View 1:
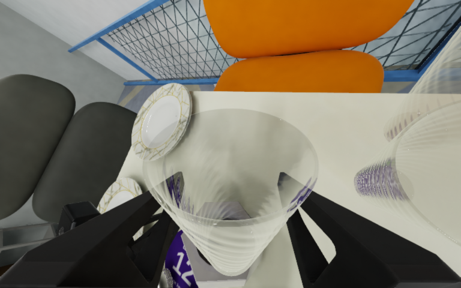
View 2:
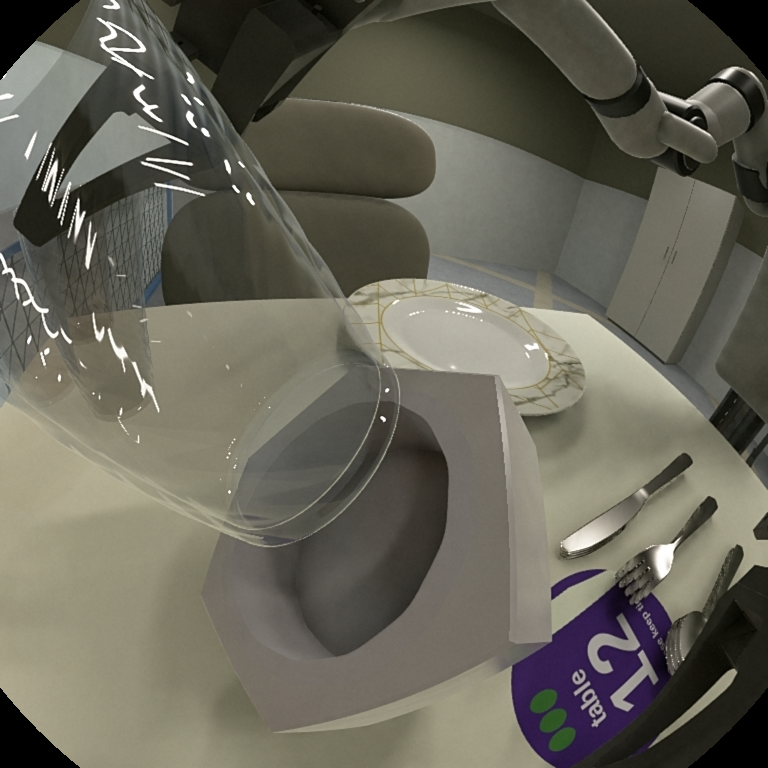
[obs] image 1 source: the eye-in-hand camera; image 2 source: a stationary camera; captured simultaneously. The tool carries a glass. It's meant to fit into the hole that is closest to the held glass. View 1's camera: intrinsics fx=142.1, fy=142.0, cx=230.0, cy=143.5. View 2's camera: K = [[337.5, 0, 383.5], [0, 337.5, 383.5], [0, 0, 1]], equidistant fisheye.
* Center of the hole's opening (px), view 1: [221, 233]
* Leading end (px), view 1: [231, 243]
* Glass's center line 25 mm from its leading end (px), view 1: [231, 234]
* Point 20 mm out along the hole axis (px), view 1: [221, 226]
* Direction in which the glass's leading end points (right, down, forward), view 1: [0.01, 0.79, 0.61]
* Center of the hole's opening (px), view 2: [316, 516]
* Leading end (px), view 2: [303, 440]
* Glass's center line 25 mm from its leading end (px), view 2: [228, 375]
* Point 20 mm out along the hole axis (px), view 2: [247, 473]
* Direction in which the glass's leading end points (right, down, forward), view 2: [0.54, 0.63, 0.55]
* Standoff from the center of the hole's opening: 7.3 mm
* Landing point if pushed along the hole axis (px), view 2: [322, 455]
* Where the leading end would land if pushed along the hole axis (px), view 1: [231, 245]

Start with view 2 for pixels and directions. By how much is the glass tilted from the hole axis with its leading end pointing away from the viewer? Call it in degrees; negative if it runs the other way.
+1

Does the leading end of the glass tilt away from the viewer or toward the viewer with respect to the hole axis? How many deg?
1° away

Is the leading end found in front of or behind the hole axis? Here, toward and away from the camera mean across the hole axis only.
Behind

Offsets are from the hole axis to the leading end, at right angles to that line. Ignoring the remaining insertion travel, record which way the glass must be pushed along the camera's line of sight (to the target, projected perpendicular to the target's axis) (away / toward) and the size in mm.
Toward, 11.9 mm

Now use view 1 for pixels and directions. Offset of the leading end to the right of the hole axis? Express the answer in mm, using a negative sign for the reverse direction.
+12.1

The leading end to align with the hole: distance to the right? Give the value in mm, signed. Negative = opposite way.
-12.1
